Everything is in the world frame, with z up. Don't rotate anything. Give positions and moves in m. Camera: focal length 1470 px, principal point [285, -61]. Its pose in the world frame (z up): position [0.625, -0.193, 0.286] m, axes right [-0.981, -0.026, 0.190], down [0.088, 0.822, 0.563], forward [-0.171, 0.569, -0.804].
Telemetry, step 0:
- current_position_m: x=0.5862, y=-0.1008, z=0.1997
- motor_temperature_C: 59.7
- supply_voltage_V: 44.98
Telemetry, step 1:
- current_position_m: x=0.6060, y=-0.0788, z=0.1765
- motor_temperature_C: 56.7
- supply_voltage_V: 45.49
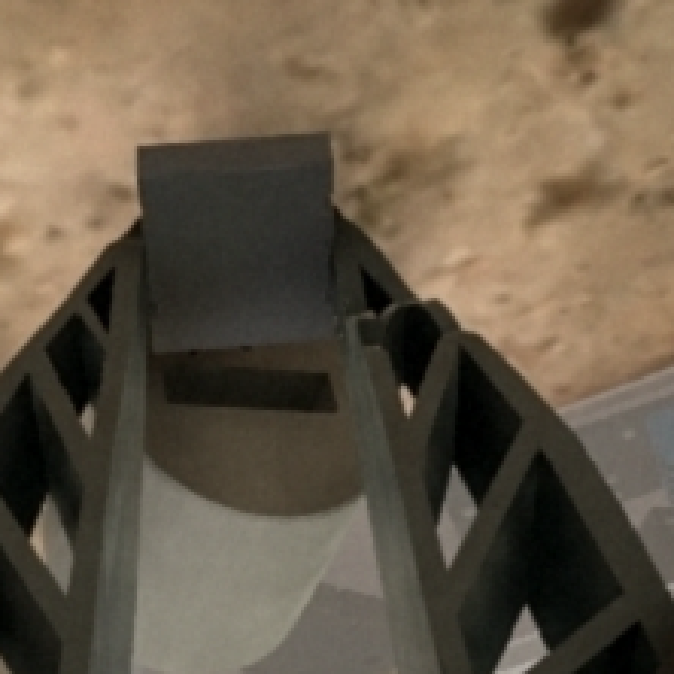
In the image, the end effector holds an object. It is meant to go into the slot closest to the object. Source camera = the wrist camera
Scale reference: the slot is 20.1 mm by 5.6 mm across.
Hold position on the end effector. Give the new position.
x=0.6060, y=-0.0788, z=0.1765

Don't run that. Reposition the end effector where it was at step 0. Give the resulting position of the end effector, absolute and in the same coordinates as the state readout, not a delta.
x=0.5862, y=-0.1008, z=0.1997
